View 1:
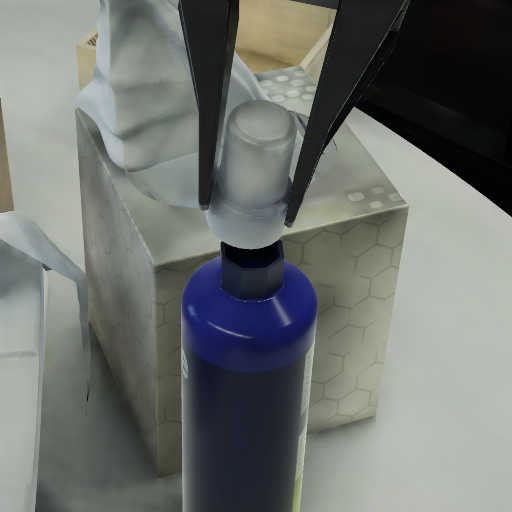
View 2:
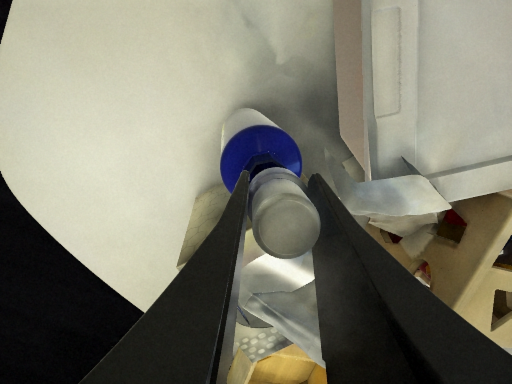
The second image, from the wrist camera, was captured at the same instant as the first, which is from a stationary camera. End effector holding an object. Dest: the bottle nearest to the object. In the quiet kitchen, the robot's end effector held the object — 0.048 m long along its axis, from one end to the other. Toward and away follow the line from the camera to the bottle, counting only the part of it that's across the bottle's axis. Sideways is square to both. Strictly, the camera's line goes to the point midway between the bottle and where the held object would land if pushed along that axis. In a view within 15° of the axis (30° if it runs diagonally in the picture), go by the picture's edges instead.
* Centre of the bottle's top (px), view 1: (252,249)
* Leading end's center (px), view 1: (246,218)
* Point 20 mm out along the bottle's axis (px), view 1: (253,205)
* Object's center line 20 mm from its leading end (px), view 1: (252,179)
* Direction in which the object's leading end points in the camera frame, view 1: [-0.11, 0.63, 0.77]
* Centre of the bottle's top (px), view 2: (267,181)
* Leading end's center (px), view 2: (275,196)
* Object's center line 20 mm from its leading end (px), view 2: (280,206)
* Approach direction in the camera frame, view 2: [-0.11, -0.36, 0.93]
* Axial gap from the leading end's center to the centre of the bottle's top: 10.5 mm
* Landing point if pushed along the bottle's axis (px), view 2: (272,189)
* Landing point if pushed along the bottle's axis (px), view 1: (245,240)

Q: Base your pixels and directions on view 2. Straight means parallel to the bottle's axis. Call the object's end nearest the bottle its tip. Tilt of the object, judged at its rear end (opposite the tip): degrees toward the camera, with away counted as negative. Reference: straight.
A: 11°

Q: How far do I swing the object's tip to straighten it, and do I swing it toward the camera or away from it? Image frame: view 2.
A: 11°, toward the camera

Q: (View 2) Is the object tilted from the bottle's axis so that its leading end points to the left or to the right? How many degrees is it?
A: 1 degree right

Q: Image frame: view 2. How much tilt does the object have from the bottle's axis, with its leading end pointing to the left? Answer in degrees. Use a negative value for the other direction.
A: -1

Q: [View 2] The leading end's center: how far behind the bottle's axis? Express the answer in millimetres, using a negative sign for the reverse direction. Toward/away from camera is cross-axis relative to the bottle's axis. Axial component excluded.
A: 5.3
